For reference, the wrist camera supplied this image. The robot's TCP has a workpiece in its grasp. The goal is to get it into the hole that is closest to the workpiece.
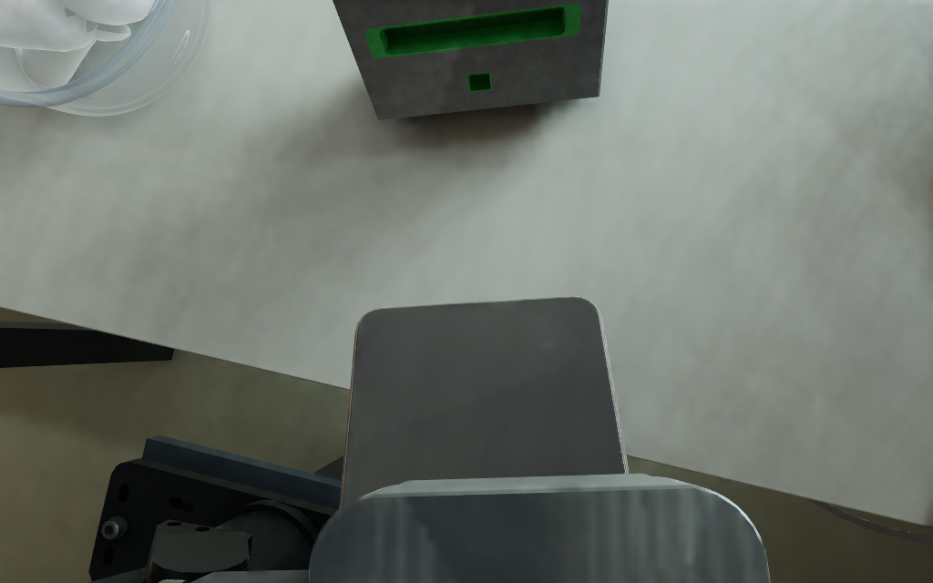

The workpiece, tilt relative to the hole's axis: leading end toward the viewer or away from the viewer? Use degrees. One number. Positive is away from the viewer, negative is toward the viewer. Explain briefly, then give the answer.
Leading end at (477, 308)
50 mm back along its center line: (482, 448)
If it were straight, that would be at (480, 453)
The difference has a component of 3.5 px toward the viewer
At about 0.64 px/mm, that's 3.5 / 0.64 = 5.5 mm
Its rear end leans asin(5.5 / 50) = 6° that way, so its leading end points away from the viewer
=> +6
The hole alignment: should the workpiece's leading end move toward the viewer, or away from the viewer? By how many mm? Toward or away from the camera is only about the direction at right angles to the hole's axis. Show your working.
Leading end at (477, 308), hole at (472, 32)
Gap along the axis ≈ 145.0 mm
Pushed straight in, it lands at (471, 23)
Its miss has a component of 8.9 px toward the viewer
Scale that way ≈ 1.82 px/mm
Offset = 8.9 / 1.82 = 4.9 mm
=> Away, 4.9 mm
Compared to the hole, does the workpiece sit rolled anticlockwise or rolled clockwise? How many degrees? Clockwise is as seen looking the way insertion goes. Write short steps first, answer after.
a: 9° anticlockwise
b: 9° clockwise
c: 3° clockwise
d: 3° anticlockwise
Across its leading end, its midline runs from (371, 314) to (585, 301)
Matched to the hole, that would run from (372, 317) to (585, 298)
So it's rolled about 3° clockwise
=> c
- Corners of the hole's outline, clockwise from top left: (377, 29), (565, 6), (565, 34), (386, 55)
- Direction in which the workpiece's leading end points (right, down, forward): [-0.02, -0.84, 0.54]
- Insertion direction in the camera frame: [-0.01, -0.90, 0.44]
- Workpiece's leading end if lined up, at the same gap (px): (478, 313)
